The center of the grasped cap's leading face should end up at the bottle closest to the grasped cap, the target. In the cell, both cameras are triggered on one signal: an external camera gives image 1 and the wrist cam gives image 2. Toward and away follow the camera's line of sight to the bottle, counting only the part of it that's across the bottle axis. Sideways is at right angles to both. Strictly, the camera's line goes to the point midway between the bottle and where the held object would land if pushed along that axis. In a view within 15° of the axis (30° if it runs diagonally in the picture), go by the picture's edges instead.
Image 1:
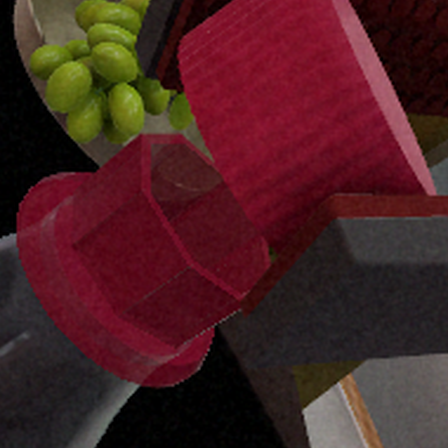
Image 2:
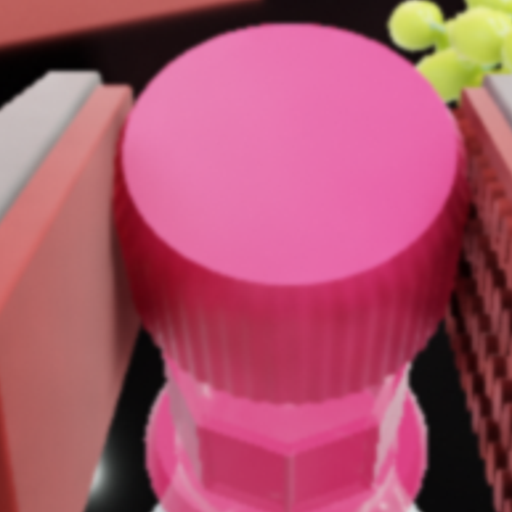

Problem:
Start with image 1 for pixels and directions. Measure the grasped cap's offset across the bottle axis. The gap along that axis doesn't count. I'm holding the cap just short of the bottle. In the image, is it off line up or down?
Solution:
up
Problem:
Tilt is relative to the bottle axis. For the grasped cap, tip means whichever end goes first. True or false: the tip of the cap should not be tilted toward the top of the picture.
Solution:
True
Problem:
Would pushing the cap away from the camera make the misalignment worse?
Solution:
No
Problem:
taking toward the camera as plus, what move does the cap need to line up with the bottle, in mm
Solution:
-2 mm
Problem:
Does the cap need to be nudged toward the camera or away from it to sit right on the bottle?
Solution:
Away from it
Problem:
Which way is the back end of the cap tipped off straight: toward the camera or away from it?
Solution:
The back end is tipped away from the camera.
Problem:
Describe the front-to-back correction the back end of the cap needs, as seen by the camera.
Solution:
Leaning toward the camera
